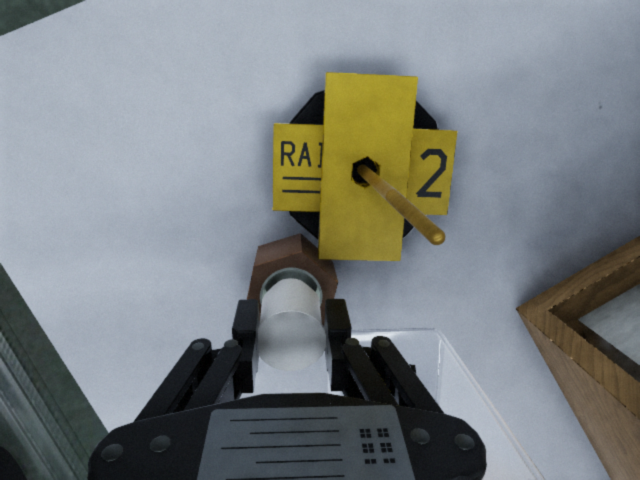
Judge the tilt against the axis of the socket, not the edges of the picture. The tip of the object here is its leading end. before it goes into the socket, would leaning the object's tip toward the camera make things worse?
yes

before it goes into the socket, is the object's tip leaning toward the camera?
yes
